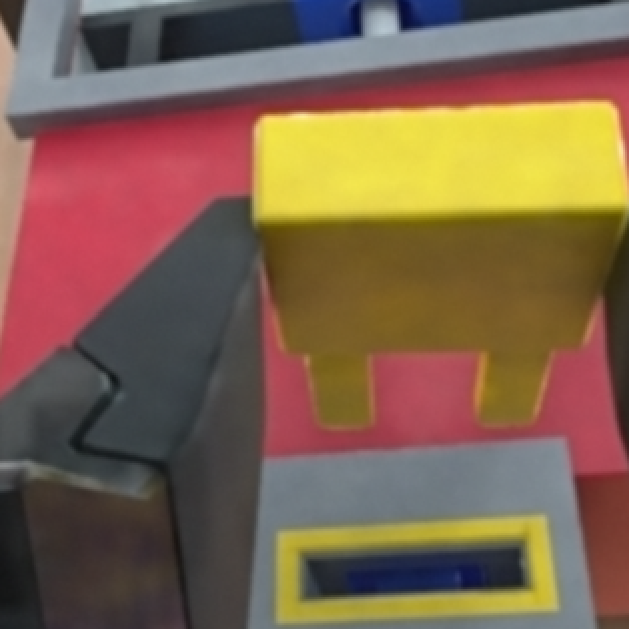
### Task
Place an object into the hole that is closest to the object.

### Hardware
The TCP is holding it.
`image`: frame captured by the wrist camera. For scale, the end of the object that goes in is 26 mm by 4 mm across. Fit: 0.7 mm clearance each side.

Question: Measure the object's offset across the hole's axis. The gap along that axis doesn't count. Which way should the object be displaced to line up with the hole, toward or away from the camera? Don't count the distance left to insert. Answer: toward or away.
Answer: toward
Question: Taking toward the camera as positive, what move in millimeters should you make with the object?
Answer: 14 mm
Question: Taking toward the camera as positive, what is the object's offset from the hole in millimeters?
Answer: -14 mm
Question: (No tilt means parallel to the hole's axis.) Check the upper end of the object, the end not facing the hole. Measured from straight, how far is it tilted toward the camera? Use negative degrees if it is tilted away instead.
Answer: 9°
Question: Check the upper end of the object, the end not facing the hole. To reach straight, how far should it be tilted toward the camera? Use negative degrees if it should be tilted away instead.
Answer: -9°
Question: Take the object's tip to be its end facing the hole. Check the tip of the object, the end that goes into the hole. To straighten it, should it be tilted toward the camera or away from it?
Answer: Toward the camera
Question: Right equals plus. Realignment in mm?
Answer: -5 mm
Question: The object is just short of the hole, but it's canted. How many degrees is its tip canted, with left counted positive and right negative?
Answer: +4°
